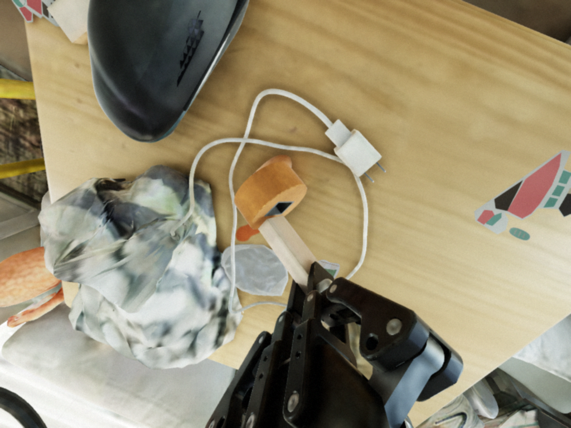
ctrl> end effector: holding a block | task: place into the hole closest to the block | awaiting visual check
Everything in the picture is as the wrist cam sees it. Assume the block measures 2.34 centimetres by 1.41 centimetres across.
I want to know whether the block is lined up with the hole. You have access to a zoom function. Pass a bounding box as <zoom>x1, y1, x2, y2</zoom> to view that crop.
<zoom>210, 180, 340, 310</zoom>
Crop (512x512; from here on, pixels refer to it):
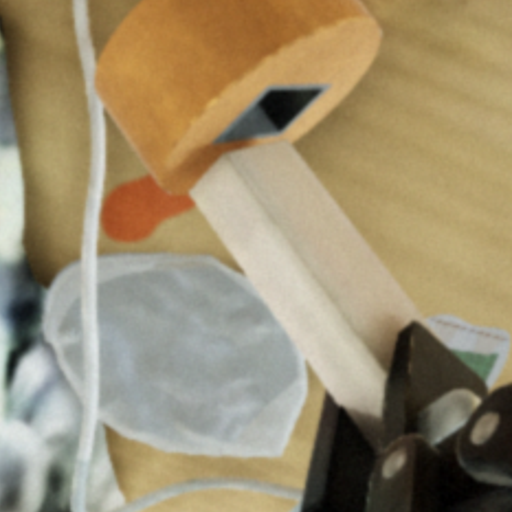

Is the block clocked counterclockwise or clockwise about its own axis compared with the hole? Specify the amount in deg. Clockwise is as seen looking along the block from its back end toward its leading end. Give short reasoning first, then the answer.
Across its leading end, its midline runs from [220, 183] to [257, 143]
Matched to the hole, that would run from [218, 184] to [259, 143]
So it's rolled about 6° counterclockwise
=> counterclockwise, 6°

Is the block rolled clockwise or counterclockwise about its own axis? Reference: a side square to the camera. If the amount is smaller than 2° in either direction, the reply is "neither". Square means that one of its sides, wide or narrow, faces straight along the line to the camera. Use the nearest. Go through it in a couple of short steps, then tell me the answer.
Across its leading end, its midline runs from [220, 183] to [257, 143]
Square to the camera, that would run from [212, 183] to [264, 145]
So it's rolled about 35° counterclockwise
=> counterclockwise

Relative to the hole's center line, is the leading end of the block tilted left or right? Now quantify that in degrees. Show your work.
Leading end at [238, 164]
50 mm back along its center line: [378, 353]
If it were straight, that would be at [377, 354]
The difference has a component of 1.2 px right
At about 4.92 px/mm, that's 1.2 / 4.92 = 0.2 mm
Its back end leans asin(0.2 / 50) = 0° that way
=> 0°

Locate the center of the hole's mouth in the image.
[275, 112]

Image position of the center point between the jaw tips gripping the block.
[406, 385]

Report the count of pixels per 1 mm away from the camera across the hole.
1.4

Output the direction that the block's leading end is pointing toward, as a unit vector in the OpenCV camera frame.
[-0.59, -0.76, 0.27]

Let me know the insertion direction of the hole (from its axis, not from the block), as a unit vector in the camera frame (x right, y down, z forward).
[-0.58, -0.77, 0.27]

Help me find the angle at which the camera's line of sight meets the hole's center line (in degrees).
73°

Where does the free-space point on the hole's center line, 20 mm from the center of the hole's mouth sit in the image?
[328, 183]

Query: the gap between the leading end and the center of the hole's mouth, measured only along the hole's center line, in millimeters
4.8 mm

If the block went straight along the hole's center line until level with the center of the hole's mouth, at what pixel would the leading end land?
[226, 147]
